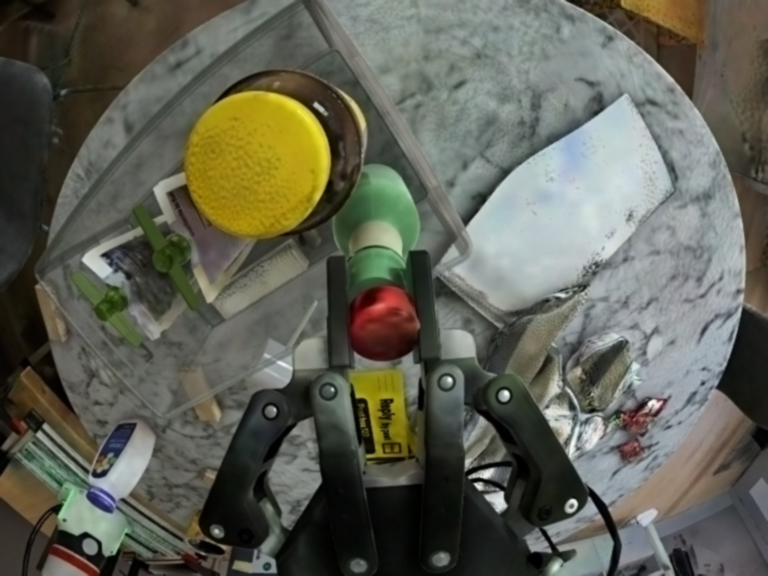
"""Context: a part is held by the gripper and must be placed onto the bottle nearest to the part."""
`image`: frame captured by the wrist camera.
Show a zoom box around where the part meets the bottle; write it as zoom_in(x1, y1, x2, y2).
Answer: zoom_in(320, 250, 450, 380)
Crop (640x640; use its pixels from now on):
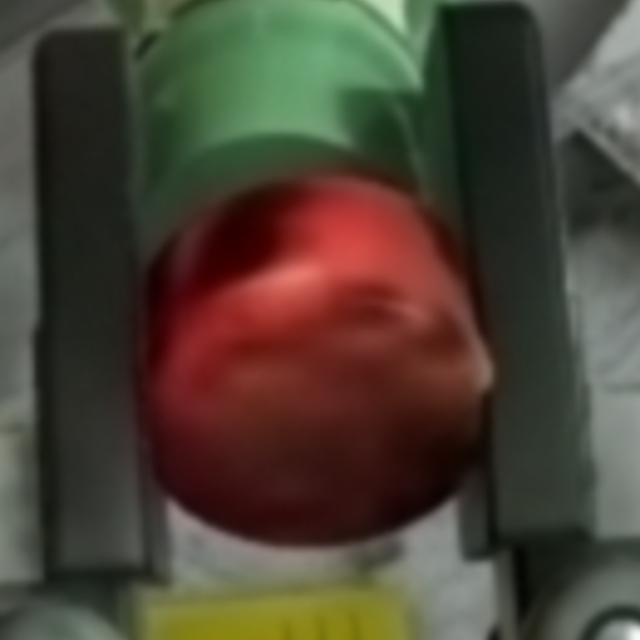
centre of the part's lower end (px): [307, 307]
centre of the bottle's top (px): [276, 268]
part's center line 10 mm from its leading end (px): [314, 407]
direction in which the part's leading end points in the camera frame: [-0.04, -0.61, 0.79]
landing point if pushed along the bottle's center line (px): [306, 287]
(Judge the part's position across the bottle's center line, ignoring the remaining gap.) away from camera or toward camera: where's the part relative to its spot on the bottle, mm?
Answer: away from camera, 1.6 mm
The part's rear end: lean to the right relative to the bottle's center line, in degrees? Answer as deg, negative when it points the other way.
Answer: +1
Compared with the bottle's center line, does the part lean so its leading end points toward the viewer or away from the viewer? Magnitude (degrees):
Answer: 10 deg toward
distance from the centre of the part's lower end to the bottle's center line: 2.6 mm
